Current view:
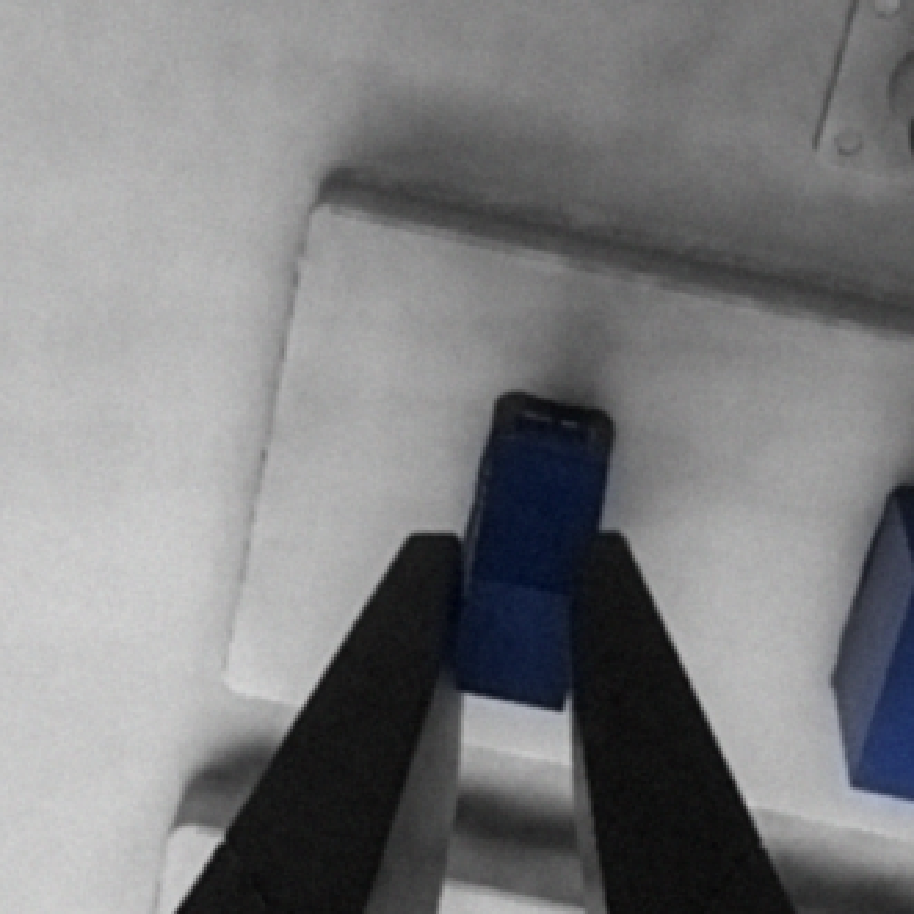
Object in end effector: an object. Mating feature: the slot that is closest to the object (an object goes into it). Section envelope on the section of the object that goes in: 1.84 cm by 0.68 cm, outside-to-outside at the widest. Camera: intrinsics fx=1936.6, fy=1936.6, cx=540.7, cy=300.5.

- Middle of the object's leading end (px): (534, 516)
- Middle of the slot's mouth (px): (531, 514)
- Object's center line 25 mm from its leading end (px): (518, 636)
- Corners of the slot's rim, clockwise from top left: (514, 409), (596, 428), (549, 616), (469, 598)
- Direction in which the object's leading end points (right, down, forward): [0.05, -0.27, 0.96]
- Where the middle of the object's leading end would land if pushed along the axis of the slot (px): (534, 512)

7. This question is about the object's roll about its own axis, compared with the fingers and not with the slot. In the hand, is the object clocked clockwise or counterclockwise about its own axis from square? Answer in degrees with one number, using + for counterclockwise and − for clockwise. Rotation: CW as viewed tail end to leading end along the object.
-12

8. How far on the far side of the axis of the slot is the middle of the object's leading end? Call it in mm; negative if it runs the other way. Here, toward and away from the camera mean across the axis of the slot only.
0

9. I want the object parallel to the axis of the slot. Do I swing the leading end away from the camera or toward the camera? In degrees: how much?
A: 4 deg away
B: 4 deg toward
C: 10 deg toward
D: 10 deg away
B
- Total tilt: 4 deg
